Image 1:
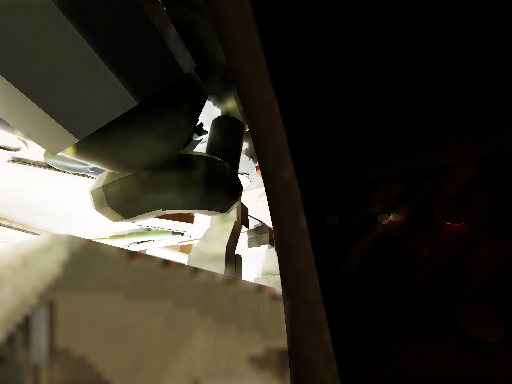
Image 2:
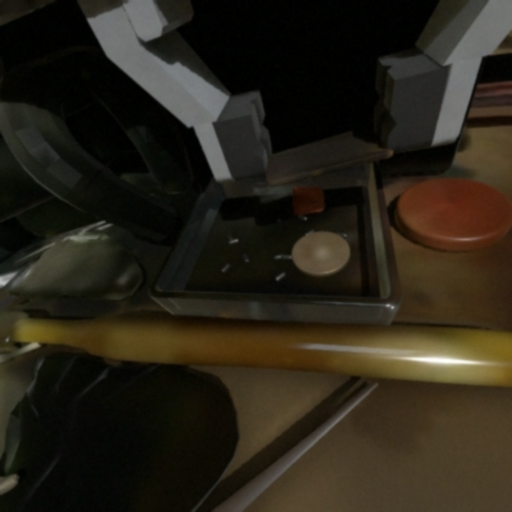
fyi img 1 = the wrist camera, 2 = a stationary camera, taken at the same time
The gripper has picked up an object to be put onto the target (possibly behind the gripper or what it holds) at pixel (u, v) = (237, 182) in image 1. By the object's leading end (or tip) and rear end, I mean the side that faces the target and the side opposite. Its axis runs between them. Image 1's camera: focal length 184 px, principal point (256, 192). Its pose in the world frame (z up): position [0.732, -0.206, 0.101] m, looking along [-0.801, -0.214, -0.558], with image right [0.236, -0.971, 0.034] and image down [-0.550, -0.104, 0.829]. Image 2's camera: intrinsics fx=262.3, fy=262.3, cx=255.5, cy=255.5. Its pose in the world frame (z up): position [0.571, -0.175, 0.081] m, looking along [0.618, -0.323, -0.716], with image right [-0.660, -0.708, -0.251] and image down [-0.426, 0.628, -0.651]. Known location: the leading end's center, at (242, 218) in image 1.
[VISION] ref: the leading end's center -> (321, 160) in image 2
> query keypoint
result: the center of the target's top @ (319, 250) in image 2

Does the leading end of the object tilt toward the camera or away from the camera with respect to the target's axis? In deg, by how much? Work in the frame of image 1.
away, 1 degree

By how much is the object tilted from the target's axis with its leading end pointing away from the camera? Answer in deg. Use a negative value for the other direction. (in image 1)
1

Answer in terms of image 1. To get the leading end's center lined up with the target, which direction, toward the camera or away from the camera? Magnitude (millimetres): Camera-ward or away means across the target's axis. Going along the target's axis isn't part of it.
toward, 0.7 mm

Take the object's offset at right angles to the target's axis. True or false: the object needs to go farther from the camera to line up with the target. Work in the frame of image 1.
False

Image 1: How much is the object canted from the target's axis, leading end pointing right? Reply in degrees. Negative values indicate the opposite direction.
-1

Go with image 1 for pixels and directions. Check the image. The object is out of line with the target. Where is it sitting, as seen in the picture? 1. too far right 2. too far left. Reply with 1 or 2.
1

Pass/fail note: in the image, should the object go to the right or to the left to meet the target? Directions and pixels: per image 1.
To the left
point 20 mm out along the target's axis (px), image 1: (236, 203)
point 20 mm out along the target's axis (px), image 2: (314, 205)
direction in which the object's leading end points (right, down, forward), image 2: [0.25, 0.67, 0.69]
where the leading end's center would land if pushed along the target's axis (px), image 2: (327, 242)
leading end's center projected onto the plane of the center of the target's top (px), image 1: (242, 182)

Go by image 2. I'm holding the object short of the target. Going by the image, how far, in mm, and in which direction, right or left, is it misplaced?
3.0 mm, right
